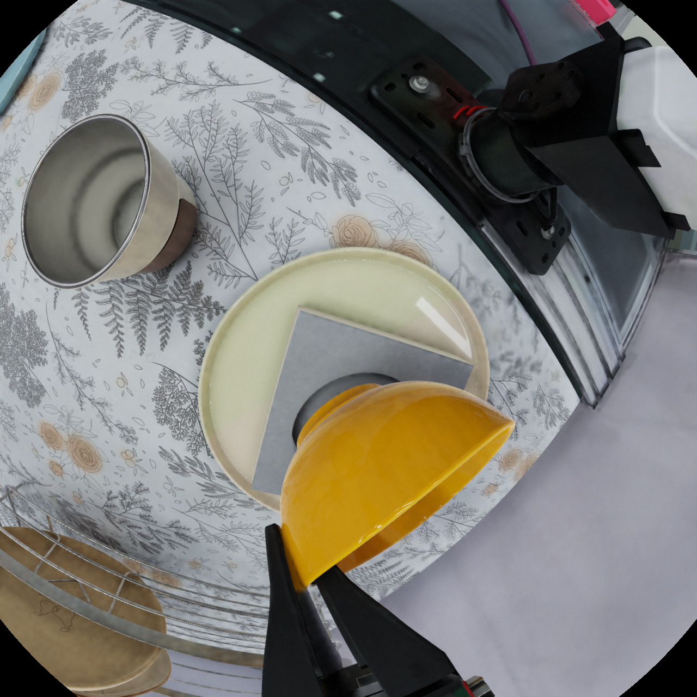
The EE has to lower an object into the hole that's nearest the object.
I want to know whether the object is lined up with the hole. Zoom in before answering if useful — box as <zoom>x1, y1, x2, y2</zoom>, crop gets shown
<zoom>140, 270, 490, 620</zoom>
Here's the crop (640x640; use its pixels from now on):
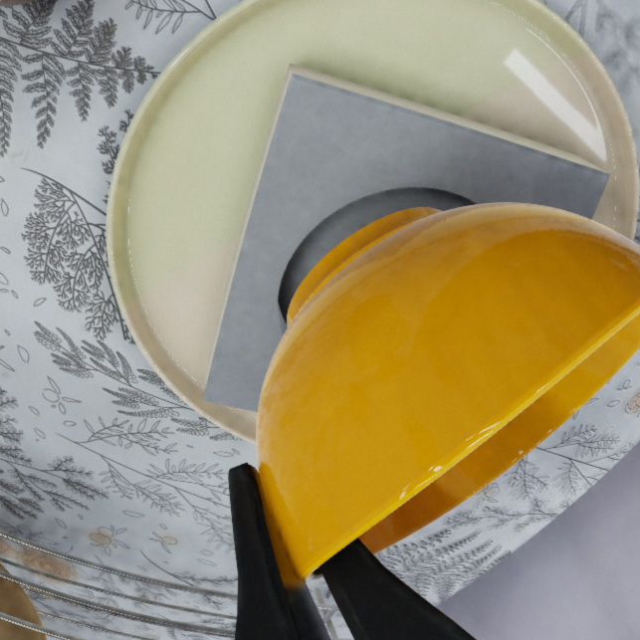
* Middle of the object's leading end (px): [374, 281]
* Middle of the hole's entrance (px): [403, 305]
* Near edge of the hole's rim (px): [361, 197]
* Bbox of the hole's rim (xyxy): [277, 187, 518, 399]
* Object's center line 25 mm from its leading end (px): [428, 350]
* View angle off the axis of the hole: 34 degrees
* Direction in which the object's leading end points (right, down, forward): [-0.55, -0.58, 0.60]
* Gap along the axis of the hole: 26.9 mm
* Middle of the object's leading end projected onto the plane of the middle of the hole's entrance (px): [358, 240]
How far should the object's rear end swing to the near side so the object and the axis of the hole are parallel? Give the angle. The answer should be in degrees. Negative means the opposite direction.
32
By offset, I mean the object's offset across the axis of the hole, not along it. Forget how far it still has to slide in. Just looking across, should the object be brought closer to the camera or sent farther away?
farther away
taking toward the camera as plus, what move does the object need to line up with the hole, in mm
-29.2 mm
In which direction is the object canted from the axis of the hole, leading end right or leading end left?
Left
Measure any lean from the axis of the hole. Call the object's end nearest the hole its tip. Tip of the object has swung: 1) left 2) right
1
